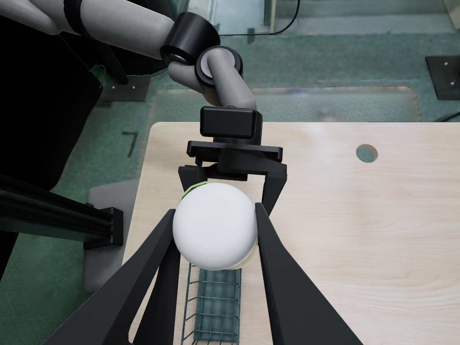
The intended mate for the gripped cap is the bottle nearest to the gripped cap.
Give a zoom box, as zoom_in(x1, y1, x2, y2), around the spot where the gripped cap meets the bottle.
zoom_in(160, 130, 330, 300)
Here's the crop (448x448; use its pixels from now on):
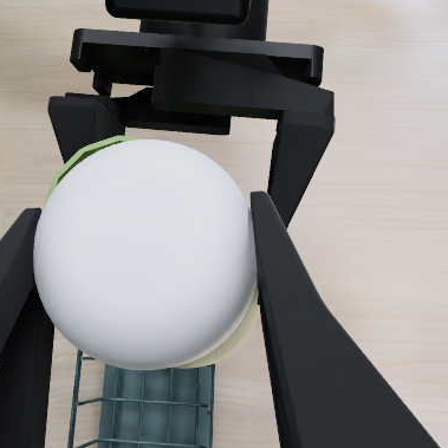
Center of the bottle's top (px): (119, 209)
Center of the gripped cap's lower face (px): (159, 261)
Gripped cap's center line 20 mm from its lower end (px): (145, 248)
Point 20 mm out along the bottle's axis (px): (101, 188)
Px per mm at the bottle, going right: 4.2
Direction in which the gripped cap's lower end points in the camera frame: [0.09, 0.35, 0.93]
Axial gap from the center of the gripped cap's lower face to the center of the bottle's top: 0.51 cm
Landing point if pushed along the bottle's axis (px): (162, 264)
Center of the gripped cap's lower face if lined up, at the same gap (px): (115, 205)
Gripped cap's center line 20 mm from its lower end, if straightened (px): (145, 246)

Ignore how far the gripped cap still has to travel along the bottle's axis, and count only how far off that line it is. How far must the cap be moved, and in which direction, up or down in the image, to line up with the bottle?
12.9 mm up

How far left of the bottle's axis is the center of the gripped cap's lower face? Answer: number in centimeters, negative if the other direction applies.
-1.03

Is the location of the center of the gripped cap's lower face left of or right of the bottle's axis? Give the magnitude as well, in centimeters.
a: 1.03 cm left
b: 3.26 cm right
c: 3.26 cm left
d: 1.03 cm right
d
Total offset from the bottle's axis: 1.65 cm
